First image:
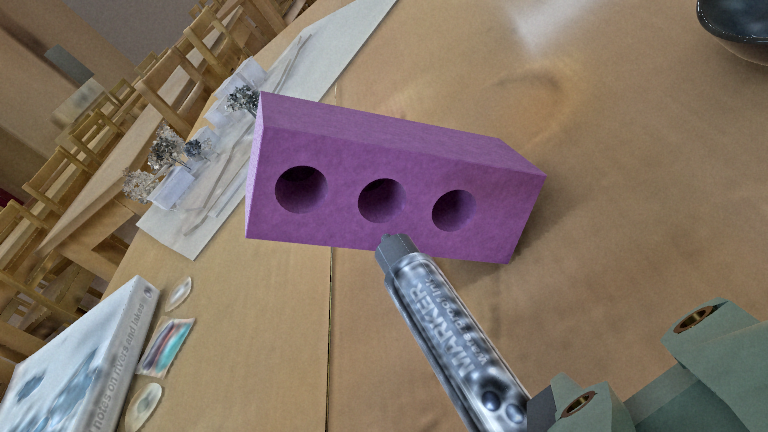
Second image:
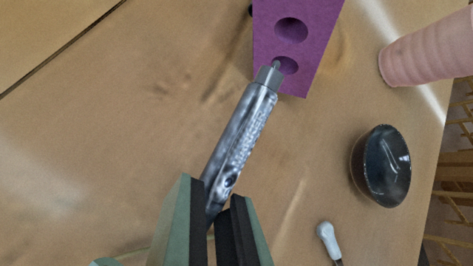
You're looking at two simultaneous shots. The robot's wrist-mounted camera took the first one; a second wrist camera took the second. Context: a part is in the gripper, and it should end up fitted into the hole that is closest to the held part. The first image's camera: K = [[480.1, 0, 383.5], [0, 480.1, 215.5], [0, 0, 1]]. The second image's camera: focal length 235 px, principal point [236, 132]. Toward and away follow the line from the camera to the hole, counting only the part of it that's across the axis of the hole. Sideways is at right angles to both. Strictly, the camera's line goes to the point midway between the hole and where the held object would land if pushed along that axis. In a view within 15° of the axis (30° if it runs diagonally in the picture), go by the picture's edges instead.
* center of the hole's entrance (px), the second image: [290, 31]
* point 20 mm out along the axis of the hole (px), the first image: [394, 224]
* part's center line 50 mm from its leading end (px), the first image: [454, 344]
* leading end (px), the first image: [384, 235]
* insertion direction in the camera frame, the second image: [0.32, -0.89, 0.32]
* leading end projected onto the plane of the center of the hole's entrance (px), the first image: [368, 201]
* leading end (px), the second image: [278, 60]
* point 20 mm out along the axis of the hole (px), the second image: [282, 56]
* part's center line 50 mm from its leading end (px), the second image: [237, 140]
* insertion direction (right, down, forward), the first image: [-0.24, -0.48, 0.85]

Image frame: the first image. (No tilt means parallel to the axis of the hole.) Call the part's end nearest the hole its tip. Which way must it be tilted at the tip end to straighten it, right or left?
right

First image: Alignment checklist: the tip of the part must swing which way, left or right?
right

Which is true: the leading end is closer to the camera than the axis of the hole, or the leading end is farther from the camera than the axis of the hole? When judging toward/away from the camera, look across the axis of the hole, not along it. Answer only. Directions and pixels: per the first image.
closer

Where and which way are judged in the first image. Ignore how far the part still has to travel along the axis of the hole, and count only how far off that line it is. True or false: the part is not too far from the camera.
True

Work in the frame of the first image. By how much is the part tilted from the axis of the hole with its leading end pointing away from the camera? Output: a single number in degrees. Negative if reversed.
-17

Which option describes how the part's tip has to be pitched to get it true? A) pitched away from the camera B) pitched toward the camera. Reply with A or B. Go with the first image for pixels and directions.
A
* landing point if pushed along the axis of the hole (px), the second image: [290, 23]
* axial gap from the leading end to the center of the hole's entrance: 28.0 mm
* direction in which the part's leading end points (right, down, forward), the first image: [-0.43, -0.64, 0.64]
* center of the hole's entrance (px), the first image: [382, 201]
